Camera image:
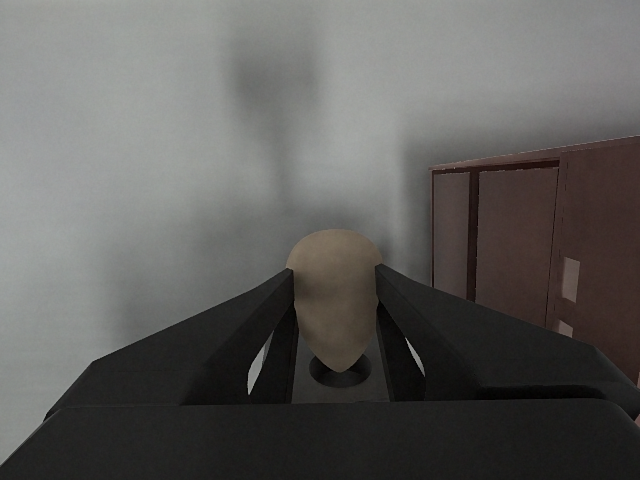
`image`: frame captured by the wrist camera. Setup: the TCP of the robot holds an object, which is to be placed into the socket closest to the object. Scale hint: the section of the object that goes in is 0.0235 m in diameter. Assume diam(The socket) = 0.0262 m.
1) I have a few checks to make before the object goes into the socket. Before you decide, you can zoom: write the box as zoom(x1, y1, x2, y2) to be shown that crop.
zoom(210, 170, 520, 480)
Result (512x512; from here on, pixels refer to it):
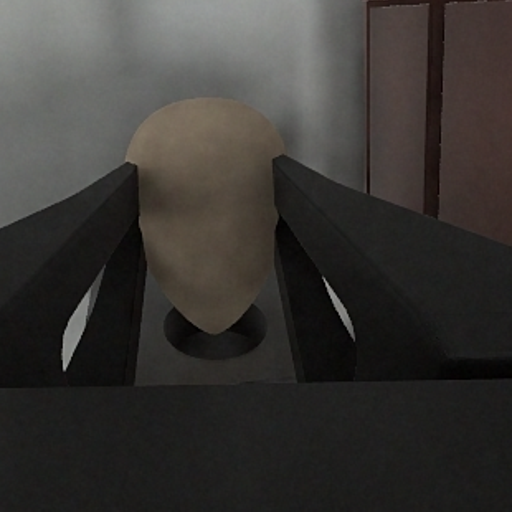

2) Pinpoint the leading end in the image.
(214, 333)

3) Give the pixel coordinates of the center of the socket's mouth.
(214, 323)

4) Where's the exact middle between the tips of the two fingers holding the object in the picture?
(205, 176)

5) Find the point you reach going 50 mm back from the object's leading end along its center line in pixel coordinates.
(203, 127)

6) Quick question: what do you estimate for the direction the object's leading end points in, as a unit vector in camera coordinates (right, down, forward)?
[0.05, 1.00, 0.02]

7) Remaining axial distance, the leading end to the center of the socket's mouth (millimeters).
1.1 mm

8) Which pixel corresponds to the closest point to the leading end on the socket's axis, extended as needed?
(214, 319)

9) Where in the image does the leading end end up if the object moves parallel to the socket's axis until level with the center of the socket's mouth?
(214, 337)

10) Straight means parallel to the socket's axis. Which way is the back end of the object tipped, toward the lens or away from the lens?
Away from the lens

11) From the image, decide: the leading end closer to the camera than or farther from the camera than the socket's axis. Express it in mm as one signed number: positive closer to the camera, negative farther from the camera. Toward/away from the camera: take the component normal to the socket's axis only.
+5.6

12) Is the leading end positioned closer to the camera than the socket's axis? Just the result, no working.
Yes

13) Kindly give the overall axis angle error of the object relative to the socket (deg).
11°
